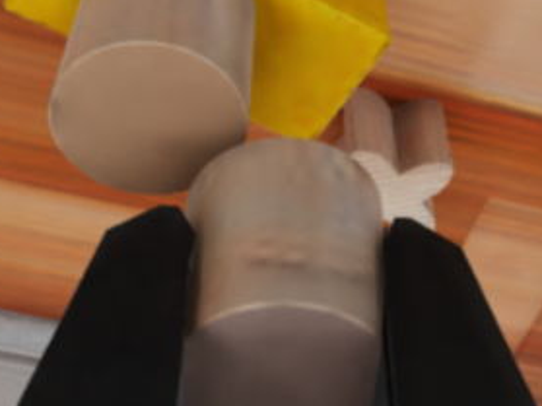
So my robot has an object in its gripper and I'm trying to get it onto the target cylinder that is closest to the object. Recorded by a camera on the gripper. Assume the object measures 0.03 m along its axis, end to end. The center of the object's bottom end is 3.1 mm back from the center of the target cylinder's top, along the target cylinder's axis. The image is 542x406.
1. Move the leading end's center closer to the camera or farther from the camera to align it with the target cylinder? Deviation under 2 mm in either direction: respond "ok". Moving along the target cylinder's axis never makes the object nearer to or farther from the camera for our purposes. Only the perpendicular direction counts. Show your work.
Leading end at (284, 209), target cylinder at (148, 123)
Gap along the axis ≈ 3.1 mm
Pushed straight on, it lands at (284, 194)
Its miss has a component of 60.3 px farther from the camera
Scale that way ≈ 5.14 px/mm
Offset = 60.3 / 5.14 = 11.7 mm
Answer: closer
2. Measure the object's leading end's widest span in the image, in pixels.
195 px
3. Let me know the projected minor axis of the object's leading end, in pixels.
141 px
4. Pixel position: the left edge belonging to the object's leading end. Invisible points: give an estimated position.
(186, 201)
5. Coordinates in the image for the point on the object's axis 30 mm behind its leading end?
(281, 379)
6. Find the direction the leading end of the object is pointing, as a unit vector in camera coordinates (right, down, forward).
[-0.03, -0.55, 0.84]
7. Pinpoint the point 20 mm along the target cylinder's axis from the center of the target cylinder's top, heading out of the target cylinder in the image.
(130, 223)
